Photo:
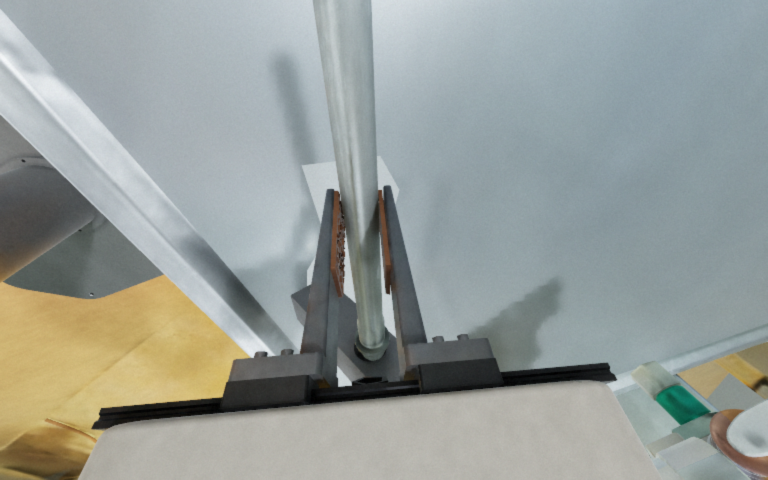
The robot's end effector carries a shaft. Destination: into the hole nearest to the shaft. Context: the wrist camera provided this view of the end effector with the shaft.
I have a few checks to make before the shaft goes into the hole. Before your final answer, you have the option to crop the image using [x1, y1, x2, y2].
[270, 220, 460, 410]
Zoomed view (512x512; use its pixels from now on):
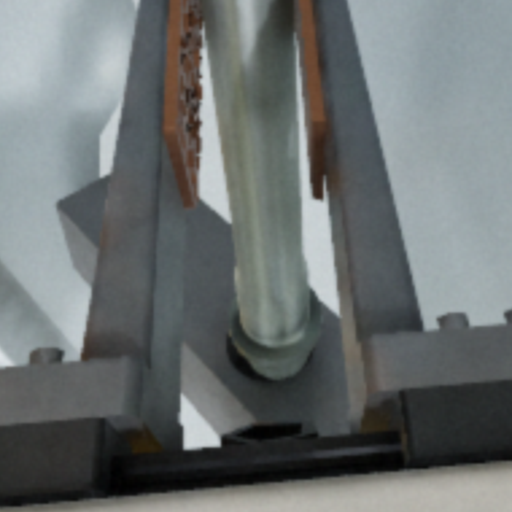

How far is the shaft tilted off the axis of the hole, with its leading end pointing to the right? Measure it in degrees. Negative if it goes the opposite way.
1

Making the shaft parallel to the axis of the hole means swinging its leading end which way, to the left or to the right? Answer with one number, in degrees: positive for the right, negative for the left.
-1

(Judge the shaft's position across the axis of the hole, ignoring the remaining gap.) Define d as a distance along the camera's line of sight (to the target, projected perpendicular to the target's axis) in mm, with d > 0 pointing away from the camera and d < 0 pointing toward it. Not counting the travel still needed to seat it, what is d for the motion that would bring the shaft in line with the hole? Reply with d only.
5.0

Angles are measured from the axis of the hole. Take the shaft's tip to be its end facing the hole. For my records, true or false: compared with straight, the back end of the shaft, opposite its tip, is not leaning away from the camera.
True

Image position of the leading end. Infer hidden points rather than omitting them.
(278, 349)

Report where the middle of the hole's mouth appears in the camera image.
(270, 340)

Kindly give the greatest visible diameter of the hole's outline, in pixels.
90 px

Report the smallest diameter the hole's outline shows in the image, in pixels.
77 px

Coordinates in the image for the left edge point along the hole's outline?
(226, 345)

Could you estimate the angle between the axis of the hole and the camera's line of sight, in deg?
36°

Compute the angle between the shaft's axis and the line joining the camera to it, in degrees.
27°

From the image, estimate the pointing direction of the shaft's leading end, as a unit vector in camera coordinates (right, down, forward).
[0.02, 0.75, 0.66]

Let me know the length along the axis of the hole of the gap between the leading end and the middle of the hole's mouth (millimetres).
1.8 mm

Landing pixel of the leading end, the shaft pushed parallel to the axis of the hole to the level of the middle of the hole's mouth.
(278, 352)

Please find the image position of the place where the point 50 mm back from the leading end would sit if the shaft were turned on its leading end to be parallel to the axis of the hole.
(270, 246)

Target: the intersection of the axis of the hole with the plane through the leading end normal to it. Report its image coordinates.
(270, 337)
